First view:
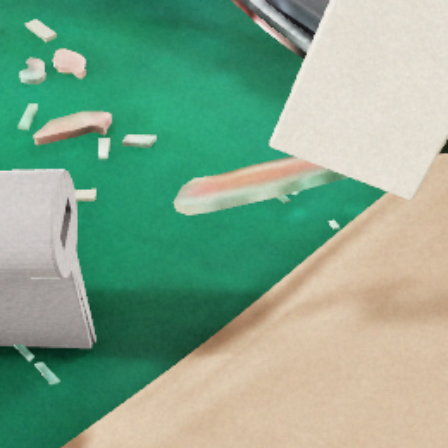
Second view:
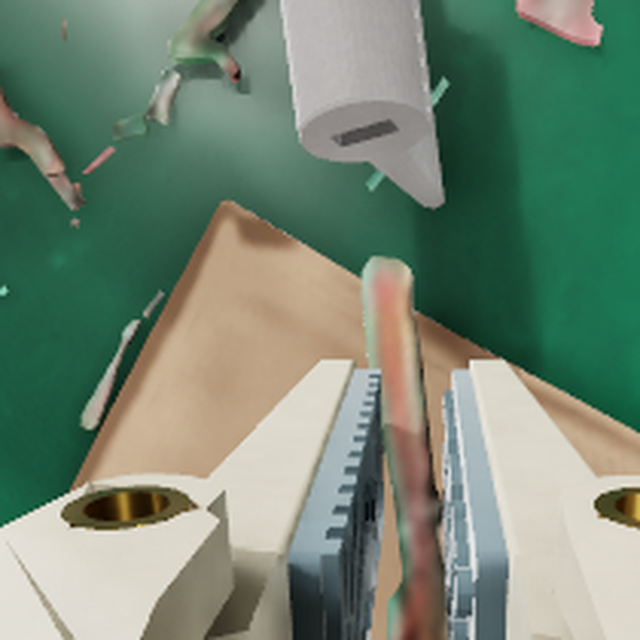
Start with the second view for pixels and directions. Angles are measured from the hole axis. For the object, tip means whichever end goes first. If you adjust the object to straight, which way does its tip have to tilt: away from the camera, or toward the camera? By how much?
Toward the camera, 15 degrees

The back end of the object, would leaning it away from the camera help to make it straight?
Yes

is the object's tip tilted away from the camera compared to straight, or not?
yes

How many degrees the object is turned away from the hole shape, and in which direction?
9° clockwise

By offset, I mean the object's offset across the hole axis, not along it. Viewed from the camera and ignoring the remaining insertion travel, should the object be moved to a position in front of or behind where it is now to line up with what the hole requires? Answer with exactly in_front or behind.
behind

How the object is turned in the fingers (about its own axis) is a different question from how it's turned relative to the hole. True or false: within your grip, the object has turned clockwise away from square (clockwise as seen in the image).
False
